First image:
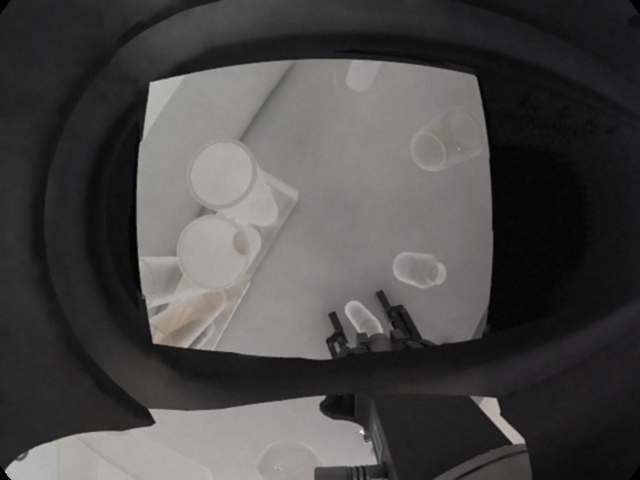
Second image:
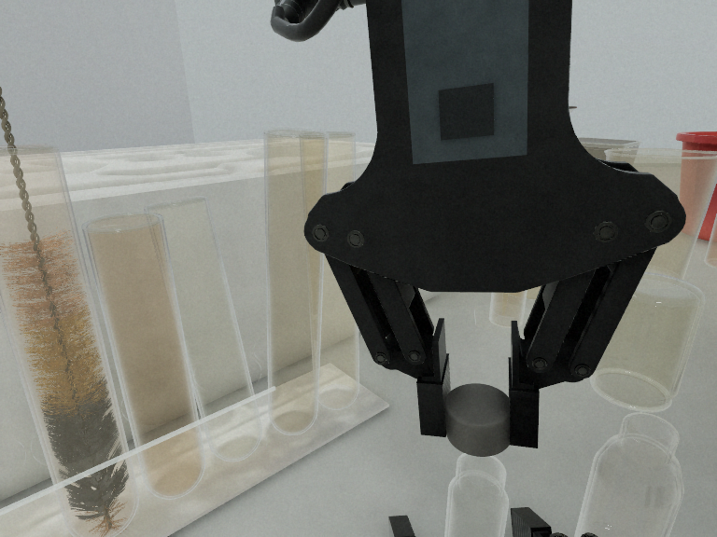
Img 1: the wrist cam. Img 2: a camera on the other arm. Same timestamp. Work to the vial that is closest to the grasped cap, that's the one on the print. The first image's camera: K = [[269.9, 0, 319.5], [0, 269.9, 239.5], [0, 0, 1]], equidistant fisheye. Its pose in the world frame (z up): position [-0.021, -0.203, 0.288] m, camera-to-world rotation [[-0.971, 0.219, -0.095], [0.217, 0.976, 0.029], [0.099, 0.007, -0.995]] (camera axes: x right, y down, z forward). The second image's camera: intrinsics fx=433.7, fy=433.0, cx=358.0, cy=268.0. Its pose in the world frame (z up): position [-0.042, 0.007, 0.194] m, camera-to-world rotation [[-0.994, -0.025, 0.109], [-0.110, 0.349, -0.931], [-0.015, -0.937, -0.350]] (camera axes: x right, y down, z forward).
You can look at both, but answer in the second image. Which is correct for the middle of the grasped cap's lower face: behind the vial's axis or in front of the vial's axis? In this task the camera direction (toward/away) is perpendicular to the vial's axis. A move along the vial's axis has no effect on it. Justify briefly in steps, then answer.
The second image: leading end at [478, 433], vial at [481, 465]
The first image: leading end at [377, 344], vial at [374, 333]
Let g be the gap along the axis, d the offset away from the second image's camera, and s the offset to the right in the second image
s ≈ -1.9 mm
In the second image it looks 9.0 mm out along the axis: 0.73 g + 0.69 d + 0.01 s = 9.0
In the first image it looks 8.3 mm out along the axis: 0.45 g - 0.69 d + 0.57 s = 8.3
Solving: g = 15.6 mm, d = -3.4 mm
Answer: in front
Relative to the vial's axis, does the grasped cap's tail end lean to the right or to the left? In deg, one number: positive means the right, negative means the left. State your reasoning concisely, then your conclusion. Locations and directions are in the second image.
Leading end at [478, 433]
10 mm back along its center line: [477, 408]
If it were straight, that would be at [481, 407]
The difference has a component of 3.2 px to the left
At about 3.39 px/mm, that's 3.2 / 3.39 = 0.9 mm
Its tail end leans asin(0.9 / 10) = 5° that way, so its leading end points to the right
Answer: -5
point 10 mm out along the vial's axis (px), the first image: [377, 337]
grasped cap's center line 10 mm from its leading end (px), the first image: [380, 349]
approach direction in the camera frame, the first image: [-0.10, -0.01, 1.00]
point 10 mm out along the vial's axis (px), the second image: [483, 441]
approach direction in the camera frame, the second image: [0.01, 0.94, 0.35]
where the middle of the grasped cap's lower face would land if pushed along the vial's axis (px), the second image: [474, 471]
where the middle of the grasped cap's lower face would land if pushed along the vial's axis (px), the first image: [371, 337]
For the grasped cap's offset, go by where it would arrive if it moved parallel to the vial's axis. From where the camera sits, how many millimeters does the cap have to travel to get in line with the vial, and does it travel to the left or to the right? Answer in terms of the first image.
1.9 mm, to the right
